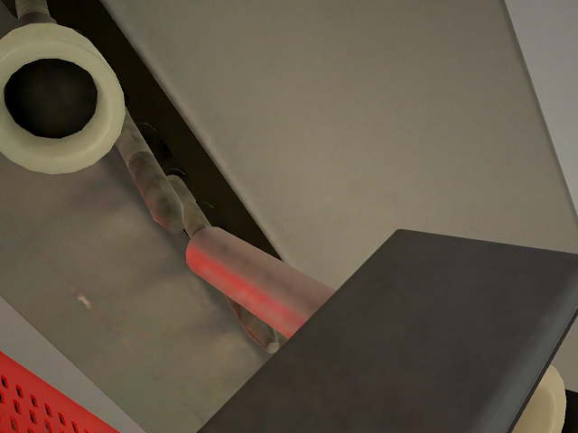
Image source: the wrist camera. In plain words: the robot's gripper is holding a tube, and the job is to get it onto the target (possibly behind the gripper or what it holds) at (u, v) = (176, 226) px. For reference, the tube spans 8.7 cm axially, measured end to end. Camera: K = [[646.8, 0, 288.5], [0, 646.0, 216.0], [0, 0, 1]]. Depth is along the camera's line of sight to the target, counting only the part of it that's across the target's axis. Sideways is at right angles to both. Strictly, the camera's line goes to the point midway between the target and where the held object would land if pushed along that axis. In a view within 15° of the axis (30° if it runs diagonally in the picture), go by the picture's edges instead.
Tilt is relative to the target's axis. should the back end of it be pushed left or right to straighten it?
left

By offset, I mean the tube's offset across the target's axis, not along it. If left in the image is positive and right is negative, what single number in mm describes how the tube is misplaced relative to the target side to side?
-3.9 mm
